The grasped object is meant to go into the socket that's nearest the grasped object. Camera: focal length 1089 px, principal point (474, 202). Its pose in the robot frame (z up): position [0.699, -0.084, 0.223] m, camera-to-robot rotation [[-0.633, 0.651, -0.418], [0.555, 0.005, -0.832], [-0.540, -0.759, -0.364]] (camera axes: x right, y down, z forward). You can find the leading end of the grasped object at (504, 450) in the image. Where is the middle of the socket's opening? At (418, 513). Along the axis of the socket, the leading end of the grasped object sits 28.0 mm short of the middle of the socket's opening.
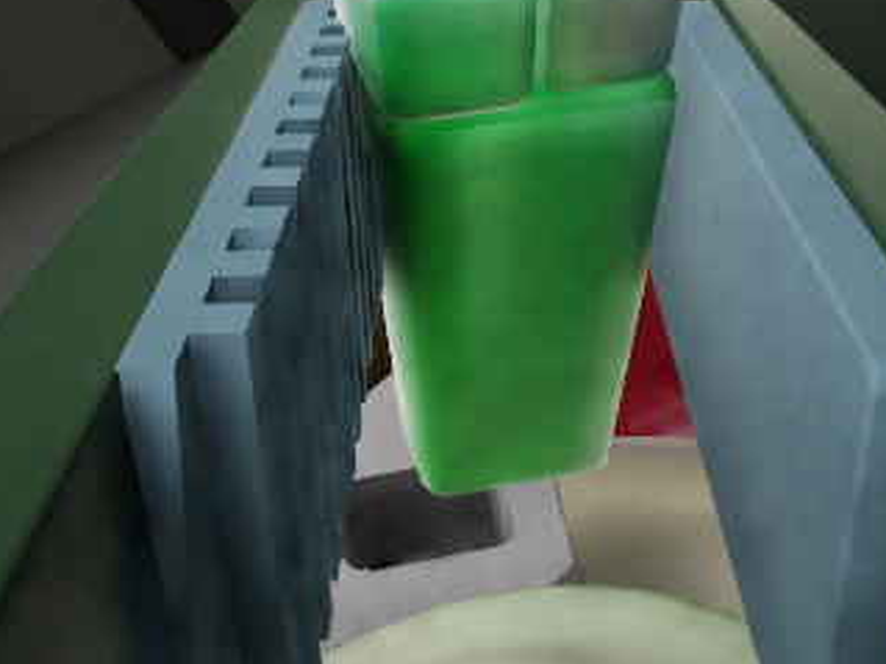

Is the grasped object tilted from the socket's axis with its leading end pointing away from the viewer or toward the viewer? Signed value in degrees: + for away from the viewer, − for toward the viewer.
1
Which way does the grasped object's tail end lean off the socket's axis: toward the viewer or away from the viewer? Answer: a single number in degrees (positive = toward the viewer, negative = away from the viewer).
1
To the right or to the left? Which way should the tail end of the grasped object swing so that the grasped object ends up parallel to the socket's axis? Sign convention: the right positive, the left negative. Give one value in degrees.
-4
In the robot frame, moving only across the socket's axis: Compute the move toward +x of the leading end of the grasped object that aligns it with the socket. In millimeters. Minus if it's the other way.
6.0
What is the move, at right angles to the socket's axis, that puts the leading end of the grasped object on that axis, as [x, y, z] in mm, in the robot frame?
[6.0, -9.5, 7.7]
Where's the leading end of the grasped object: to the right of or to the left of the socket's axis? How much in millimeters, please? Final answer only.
Right, 12.3 mm
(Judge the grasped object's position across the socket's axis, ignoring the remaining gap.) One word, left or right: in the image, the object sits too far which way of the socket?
right
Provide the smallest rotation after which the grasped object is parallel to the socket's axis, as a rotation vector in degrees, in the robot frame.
[3, 2, -1]
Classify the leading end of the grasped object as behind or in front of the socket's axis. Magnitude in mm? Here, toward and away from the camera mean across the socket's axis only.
In front, 5.9 mm
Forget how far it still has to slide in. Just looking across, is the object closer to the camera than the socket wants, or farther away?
closer
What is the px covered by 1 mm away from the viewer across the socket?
6.9
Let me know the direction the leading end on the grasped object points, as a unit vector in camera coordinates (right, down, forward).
[0.00, 0.58, 0.81]
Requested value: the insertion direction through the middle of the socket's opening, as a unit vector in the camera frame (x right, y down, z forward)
[0.07, 0.59, 0.81]
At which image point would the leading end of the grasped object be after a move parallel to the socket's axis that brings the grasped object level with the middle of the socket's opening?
(513, 533)
